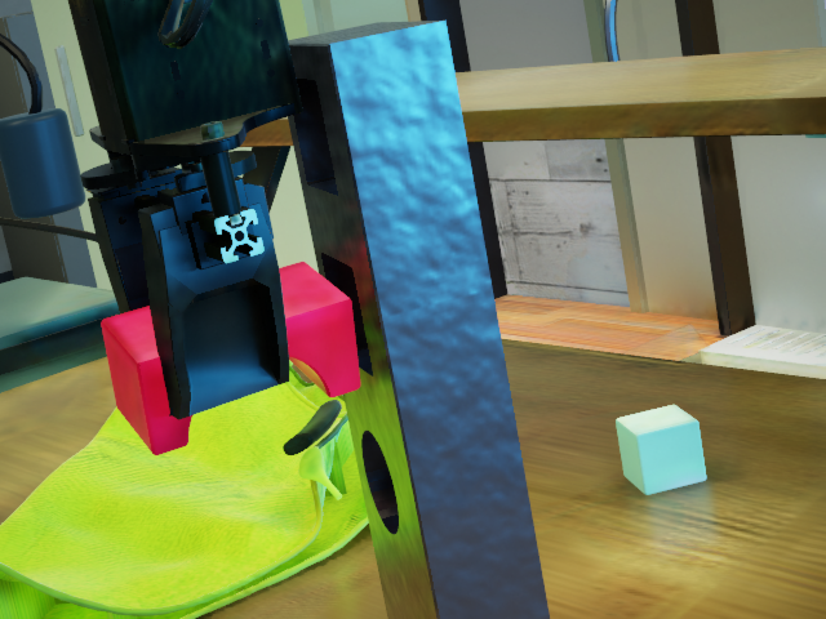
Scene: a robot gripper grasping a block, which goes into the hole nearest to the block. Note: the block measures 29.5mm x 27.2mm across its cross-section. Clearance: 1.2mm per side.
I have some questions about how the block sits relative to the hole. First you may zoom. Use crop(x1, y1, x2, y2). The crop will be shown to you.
crop(60, 100, 470, 510)
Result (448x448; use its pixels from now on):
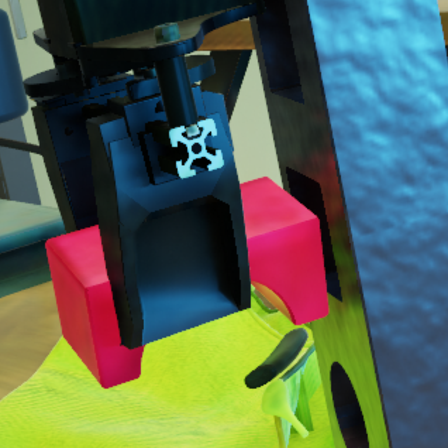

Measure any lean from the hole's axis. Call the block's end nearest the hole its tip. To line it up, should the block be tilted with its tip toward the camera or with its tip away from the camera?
Tilt it 7.4° with its tip toward the camera.

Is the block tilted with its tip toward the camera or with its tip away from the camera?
It's tilted 7.4° with its tip away from the camera.

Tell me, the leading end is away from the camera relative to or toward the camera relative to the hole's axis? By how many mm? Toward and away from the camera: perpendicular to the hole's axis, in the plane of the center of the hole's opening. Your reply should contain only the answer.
3 mm away

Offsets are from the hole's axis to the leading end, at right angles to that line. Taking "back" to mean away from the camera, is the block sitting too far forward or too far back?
too far back

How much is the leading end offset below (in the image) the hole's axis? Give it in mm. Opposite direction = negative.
+2

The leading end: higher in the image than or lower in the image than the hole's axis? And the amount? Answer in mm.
2 mm lower

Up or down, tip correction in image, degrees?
Down 2.8°

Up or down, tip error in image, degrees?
Up 2.8°

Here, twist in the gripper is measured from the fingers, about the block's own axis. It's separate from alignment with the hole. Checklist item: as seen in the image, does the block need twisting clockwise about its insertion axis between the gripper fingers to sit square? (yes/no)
No

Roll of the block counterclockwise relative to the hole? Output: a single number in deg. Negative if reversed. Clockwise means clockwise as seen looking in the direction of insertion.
-14.4

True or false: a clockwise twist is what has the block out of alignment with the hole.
True

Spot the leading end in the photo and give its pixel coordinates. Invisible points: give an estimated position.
x=299, y=244

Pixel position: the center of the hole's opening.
x=313, y=232

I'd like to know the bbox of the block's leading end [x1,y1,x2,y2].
[268, 174, 330, 316]

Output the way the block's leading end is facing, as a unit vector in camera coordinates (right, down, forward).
[0.88, -0.27, 0.39]

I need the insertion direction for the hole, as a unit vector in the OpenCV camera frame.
[0.93, -0.24, 0.27]

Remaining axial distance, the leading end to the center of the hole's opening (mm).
3 mm

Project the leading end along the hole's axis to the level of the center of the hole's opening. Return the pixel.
x=312, y=240
